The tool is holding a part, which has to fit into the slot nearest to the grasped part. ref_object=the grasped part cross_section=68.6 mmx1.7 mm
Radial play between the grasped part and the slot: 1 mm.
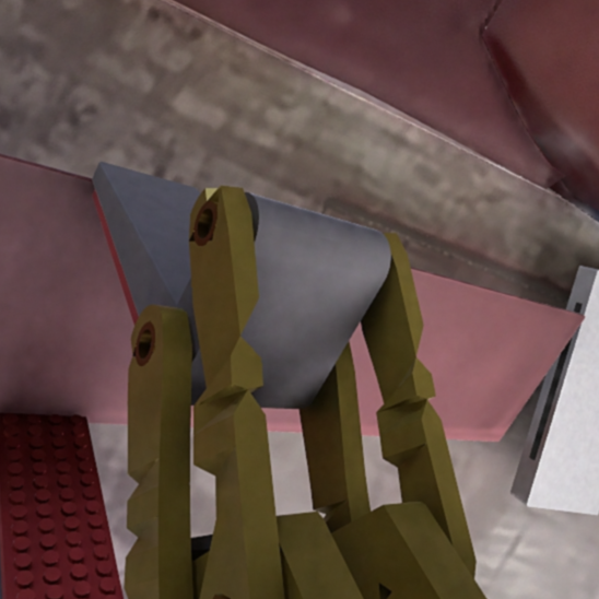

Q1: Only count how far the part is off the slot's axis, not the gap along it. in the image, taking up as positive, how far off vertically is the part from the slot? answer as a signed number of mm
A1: -2 mm
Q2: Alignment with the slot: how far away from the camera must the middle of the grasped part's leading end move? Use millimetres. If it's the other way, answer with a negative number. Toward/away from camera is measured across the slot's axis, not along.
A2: 0
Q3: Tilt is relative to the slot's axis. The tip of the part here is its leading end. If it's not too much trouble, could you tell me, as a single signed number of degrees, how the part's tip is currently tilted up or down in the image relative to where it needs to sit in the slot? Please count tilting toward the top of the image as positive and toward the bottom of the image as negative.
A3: +3°
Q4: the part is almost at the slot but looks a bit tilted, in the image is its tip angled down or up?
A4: its tip is angled up.
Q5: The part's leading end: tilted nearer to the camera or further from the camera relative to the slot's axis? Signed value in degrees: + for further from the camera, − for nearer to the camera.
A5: 10
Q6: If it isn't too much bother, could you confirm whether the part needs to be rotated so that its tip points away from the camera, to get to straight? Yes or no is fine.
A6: No
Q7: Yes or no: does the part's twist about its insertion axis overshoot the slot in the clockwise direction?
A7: Yes
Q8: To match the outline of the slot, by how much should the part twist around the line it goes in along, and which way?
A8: Anticlockwise, 22°.
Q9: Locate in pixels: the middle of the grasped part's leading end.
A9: x=540, y=380
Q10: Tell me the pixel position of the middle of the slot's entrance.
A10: x=555, y=380
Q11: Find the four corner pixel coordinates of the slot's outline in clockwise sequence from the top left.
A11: x=576, y=301, x=582, y=303, x=534, y=461, x=529, y=457
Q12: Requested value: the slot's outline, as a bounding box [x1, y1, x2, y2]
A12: [529, 301, 582, 461]
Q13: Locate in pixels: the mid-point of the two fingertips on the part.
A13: x=86, y=304
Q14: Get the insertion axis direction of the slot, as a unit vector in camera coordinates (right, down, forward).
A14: [0.83, 0.31, 0.47]
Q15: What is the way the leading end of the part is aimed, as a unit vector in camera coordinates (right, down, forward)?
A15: [0.74, 0.25, 0.62]
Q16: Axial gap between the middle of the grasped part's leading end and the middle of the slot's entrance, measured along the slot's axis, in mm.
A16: 9 mm
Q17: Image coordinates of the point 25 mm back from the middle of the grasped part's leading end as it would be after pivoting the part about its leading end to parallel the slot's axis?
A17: x=496, y=368
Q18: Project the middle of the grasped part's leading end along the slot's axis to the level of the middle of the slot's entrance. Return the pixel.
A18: x=555, y=384
